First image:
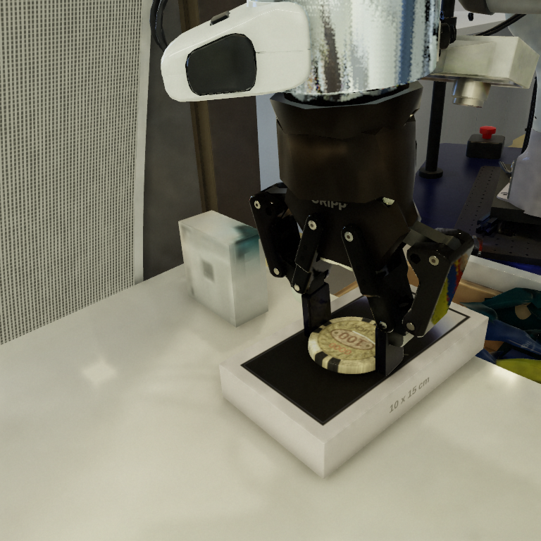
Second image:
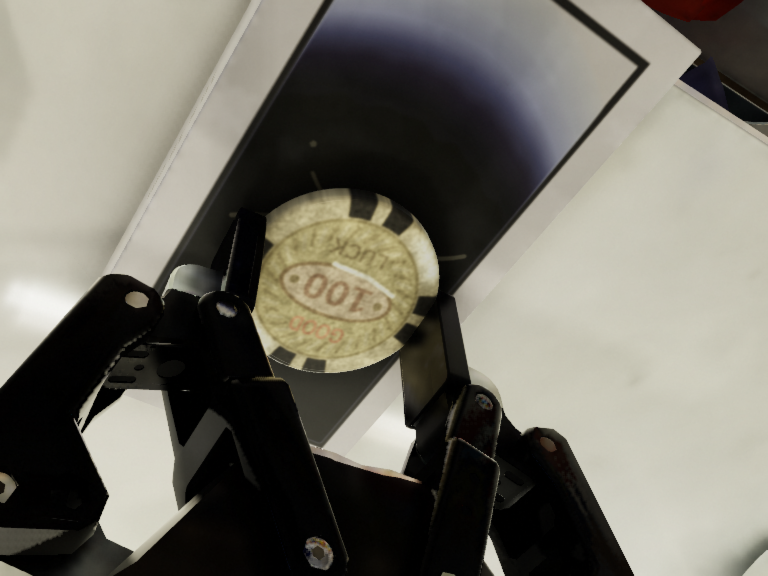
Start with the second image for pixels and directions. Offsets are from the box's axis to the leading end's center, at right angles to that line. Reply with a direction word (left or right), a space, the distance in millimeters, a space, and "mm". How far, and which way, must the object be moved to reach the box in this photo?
right 5.2 mm
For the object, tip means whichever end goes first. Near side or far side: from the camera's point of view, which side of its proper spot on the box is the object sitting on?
Far side
